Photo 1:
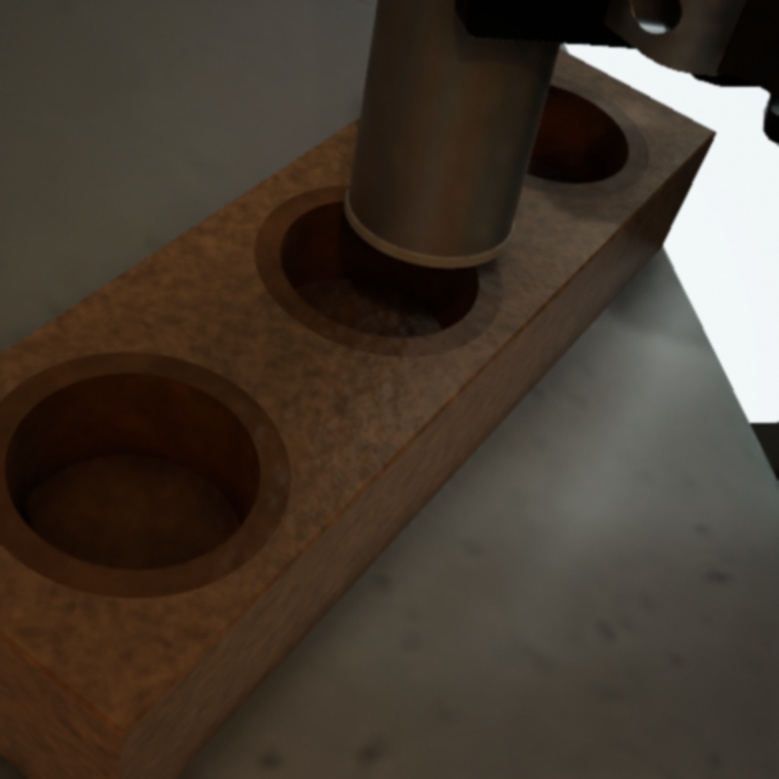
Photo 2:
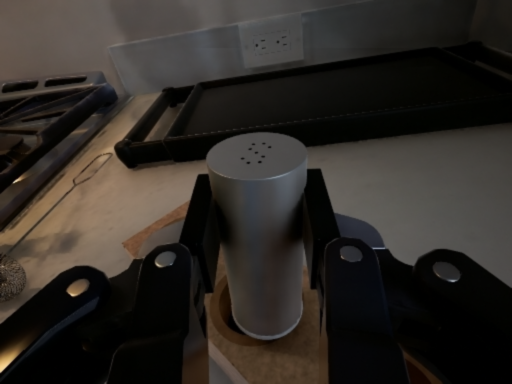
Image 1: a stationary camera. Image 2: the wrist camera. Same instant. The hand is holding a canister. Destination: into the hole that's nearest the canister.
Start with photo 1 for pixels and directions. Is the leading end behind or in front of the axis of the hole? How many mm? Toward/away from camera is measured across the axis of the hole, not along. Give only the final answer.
9.2 mm behind

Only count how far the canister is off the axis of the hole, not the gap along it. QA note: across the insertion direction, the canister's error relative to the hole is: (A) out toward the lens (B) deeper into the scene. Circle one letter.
B

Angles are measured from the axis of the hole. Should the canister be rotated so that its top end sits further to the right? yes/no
yes

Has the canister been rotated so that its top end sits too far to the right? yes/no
no

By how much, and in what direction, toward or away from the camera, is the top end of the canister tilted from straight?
4° away from the camera

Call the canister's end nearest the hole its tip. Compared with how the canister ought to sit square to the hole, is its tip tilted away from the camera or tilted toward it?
Toward it

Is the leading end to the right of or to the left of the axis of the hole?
right
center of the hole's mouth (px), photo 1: (380, 265)
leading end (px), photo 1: (428, 217)
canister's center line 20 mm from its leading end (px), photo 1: (448, 126)
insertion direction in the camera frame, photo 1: [-0.20, 0.67, 0.72]
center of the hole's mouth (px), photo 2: (256, 298)
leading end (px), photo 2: (267, 305)
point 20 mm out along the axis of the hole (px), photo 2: (249, 273)
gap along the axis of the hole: 7.1 mm
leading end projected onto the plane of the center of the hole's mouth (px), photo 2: (269, 314)
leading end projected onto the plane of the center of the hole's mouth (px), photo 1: (420, 245)

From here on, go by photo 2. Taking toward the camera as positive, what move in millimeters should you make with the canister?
-10.3 mm

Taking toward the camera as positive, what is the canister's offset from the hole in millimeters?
10.3 mm

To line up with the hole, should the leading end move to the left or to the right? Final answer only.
left

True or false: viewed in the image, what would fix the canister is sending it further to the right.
False
